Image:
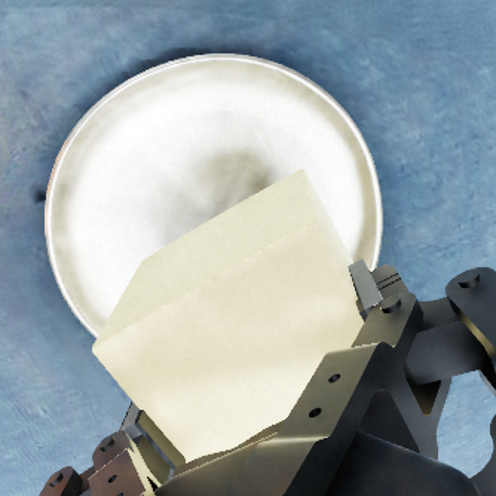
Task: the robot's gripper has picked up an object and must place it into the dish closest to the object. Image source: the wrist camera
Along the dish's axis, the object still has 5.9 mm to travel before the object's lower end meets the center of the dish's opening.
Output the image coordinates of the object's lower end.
(265, 289)

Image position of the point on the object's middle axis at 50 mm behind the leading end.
(265, 354)

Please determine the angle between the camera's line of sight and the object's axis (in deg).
23.7°

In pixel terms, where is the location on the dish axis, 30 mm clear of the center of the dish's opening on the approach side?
(215, 263)

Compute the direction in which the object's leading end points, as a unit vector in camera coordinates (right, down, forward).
[0.01, -0.49, 0.87]

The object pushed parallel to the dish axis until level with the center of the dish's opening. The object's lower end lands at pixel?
(264, 282)

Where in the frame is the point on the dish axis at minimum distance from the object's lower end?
(216, 240)

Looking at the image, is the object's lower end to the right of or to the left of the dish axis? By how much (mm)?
Right, 16.6 mm

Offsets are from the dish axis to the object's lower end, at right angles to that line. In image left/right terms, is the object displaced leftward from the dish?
No

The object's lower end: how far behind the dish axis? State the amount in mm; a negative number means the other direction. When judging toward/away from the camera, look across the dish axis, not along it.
22.4

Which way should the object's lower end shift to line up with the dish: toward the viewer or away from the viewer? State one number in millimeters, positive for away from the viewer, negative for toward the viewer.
-22.4

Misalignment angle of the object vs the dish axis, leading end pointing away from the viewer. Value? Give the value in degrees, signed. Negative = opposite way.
1.3

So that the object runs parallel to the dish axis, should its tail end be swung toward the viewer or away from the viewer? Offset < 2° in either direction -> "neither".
neither

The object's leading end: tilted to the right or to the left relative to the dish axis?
Right

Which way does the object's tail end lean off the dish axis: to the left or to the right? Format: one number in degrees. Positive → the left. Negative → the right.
4.7
